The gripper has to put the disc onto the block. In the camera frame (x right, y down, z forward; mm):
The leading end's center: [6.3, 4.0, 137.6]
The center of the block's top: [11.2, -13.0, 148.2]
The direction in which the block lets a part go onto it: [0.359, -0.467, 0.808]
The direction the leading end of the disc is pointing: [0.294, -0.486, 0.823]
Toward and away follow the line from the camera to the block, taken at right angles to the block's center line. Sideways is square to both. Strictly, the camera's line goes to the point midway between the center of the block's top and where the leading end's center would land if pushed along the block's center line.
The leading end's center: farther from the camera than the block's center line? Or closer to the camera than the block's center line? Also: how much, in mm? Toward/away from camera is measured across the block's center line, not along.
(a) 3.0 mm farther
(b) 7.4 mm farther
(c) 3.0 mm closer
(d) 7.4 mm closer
b
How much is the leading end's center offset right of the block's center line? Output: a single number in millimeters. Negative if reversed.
6.1
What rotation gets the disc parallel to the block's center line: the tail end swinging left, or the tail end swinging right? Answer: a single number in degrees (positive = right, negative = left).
-4
